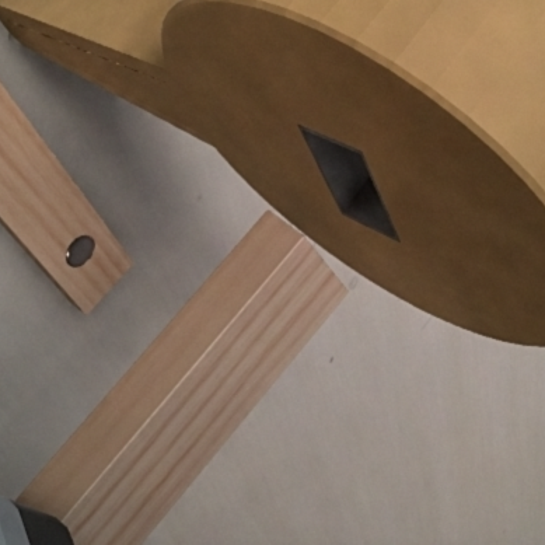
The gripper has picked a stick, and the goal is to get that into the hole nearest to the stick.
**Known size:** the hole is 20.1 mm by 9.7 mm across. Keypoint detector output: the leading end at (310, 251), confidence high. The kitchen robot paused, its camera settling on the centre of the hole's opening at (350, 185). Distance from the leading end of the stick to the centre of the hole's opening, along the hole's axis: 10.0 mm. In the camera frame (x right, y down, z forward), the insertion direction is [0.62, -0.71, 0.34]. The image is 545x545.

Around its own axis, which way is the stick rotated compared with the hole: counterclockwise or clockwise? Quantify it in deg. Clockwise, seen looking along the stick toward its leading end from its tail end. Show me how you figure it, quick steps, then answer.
Across its leading end, its midline runs from (292, 237) to (329, 265)
Matched to the hole, that would run from (292, 238) to (328, 265)
So it's rolled about 0°
So: 0 degrees

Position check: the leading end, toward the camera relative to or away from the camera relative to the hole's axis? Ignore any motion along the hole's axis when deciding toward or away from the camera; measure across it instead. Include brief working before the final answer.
Leading end at (310, 251), hole at (350, 185)
Gap along the axis ≈ 10.0 mm
Pushed straight in, it lands at (352, 195)
Its miss has a component of 7.2 px away from the camera
Scale that way ≈ 2.49 px/mm
Offset = 7.2 / 2.49 = 2.9 mm
So: Away

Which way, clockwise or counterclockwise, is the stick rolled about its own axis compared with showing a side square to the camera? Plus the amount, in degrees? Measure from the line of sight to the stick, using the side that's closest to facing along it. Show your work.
Across its leading end, its midline runs from (292, 237) to (329, 265)
Square to the camera, that would run from (289, 233) to (330, 269)
So it's rolled about 33° counterclockwise
So: Counterclockwise, 33 degrees

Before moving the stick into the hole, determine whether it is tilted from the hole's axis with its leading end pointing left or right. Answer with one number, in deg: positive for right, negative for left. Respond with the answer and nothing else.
3

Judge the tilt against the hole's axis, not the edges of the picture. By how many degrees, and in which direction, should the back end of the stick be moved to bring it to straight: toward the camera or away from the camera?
8°, toward the camera

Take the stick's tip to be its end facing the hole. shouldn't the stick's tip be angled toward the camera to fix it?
no
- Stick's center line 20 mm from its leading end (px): (211, 367)
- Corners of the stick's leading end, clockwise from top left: (267, 207), (305, 235), (349, 292), (314, 264)
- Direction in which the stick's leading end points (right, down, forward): [0.66, -0.72, 0.19]
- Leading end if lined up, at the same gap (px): (307, 242)
